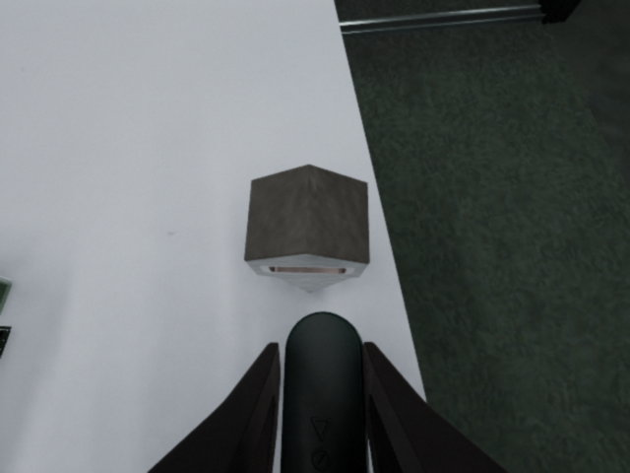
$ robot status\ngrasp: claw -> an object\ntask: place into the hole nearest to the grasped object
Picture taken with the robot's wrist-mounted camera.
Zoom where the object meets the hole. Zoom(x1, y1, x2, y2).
zoom(160, 203, 430, 473)
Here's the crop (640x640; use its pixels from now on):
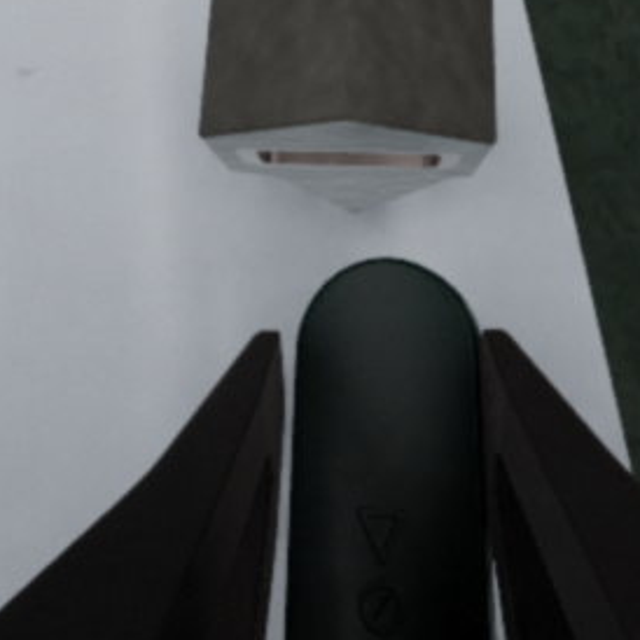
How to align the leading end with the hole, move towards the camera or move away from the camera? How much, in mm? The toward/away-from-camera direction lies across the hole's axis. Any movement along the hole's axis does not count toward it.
Towards, 5.1 mm
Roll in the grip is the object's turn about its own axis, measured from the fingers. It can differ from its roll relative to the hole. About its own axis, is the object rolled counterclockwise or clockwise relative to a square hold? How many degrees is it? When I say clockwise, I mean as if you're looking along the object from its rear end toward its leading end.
Counterclockwise, 15 deg
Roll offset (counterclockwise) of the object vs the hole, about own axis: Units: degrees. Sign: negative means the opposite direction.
15
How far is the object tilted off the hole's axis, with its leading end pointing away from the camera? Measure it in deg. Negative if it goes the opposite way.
2
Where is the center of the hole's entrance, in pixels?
(349, 159)
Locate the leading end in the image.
(390, 260)
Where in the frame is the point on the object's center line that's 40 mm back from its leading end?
(389, 574)
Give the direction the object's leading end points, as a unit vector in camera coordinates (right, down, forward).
[0.01, -0.94, 0.33]
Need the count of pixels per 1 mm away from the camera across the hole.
1.4
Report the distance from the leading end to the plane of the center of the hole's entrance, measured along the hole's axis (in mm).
13.9 mm
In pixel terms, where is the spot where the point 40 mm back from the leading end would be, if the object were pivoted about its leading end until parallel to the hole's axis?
(385, 571)
